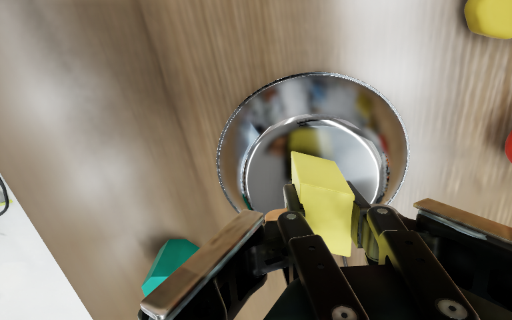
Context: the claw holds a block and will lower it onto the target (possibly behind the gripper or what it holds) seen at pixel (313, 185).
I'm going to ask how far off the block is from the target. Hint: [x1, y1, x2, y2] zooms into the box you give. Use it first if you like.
[170, 20, 470, 320]
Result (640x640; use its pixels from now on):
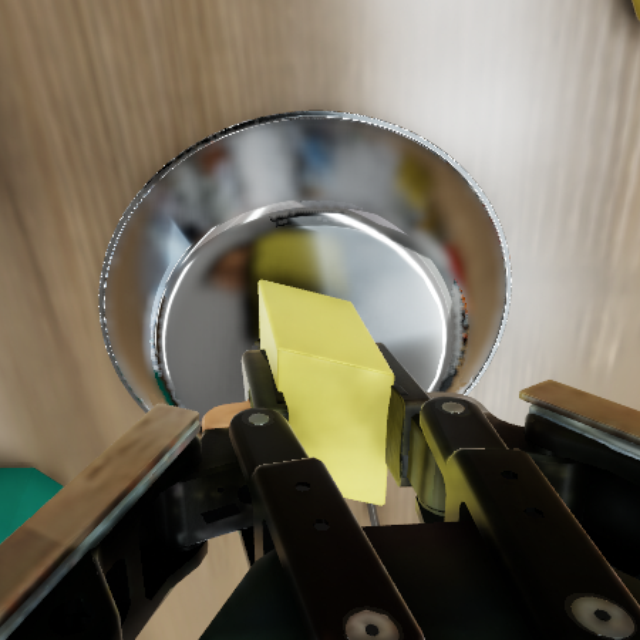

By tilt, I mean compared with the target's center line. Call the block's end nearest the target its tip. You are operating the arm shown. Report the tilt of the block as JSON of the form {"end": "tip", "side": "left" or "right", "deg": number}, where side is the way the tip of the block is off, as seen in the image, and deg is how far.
{"end": "tip", "side": "left", "deg": 4}

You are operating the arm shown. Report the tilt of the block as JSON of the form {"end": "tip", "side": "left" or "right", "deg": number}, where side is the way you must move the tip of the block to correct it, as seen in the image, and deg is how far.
{"end": "tip", "side": "right", "deg": 4}

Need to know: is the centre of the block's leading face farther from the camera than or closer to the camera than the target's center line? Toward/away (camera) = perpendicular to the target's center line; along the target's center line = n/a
Closer

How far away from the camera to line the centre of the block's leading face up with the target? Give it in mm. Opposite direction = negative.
+4.0
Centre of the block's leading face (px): (304, 349)
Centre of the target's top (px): (306, 353)
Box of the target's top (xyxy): [158, 212, 460, 466]
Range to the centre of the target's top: 19.0 cm
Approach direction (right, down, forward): [0.07, -0.45, 0.89]
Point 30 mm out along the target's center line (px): (319, 414)
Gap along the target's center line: 3.8 mm
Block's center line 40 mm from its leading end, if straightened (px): (323, 437)
